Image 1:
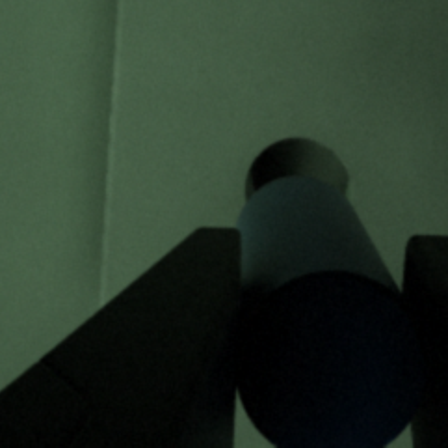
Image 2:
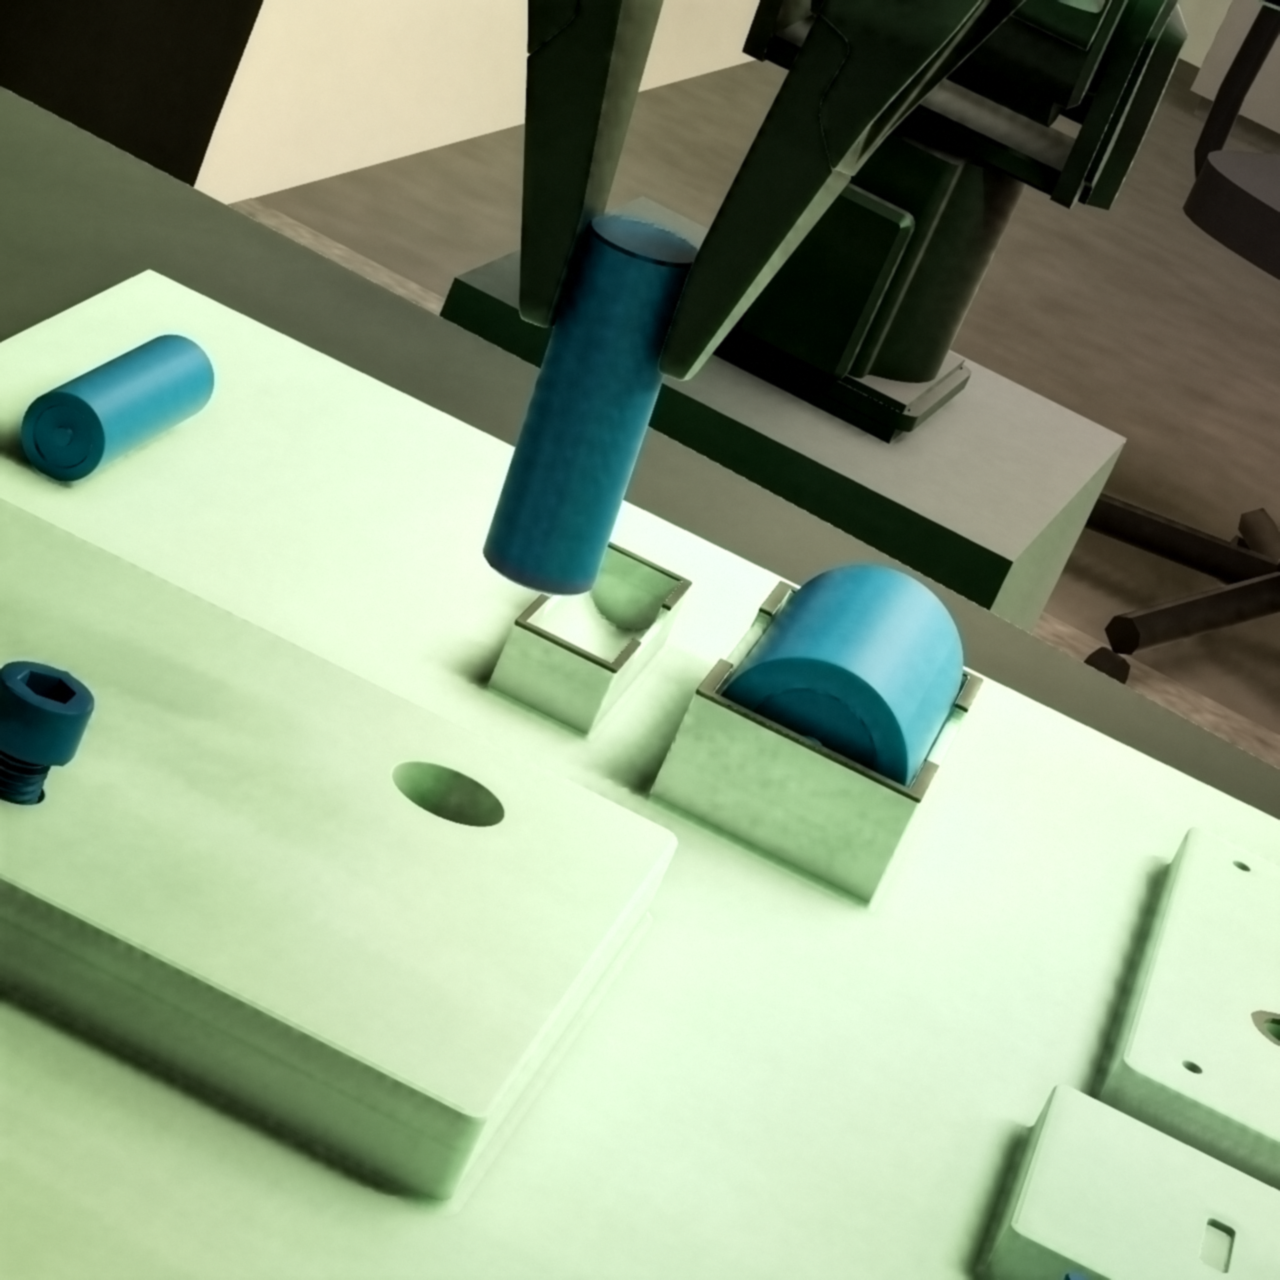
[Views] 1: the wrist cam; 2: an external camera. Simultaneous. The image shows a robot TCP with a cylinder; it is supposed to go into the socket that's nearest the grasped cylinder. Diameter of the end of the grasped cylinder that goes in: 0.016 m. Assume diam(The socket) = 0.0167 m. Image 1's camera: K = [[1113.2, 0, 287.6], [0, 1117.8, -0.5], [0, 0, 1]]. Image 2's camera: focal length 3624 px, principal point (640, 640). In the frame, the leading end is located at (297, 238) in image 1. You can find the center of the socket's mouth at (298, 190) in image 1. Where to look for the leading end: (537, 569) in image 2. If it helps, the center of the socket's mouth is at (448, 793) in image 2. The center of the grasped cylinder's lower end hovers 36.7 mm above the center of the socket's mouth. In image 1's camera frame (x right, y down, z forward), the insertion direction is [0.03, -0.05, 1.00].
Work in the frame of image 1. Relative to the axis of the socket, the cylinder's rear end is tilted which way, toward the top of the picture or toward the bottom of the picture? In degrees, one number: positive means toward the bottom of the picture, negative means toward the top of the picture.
-3
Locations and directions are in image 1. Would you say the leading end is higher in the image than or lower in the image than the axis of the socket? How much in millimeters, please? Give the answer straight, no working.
1.9 mm higher
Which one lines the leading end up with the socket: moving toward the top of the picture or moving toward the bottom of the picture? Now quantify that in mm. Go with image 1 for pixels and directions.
1.9 mm down
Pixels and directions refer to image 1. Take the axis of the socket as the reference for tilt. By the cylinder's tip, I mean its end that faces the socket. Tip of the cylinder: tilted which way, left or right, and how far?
5° to the left
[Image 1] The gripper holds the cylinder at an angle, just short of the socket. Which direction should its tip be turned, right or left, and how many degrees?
Right, 5 degrees
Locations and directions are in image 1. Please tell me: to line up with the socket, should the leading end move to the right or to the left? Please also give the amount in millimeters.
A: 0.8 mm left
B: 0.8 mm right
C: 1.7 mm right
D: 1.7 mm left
A
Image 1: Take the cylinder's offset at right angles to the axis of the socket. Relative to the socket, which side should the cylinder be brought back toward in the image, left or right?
Left
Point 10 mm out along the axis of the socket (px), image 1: (296, 204)
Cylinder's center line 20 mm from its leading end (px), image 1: (308, 277)
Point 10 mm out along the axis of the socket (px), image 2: (474, 732)
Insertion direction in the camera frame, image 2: [-0.38, 0.86, 0.35]
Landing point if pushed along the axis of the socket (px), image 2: (440, 795)
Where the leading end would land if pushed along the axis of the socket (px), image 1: (303, 178)
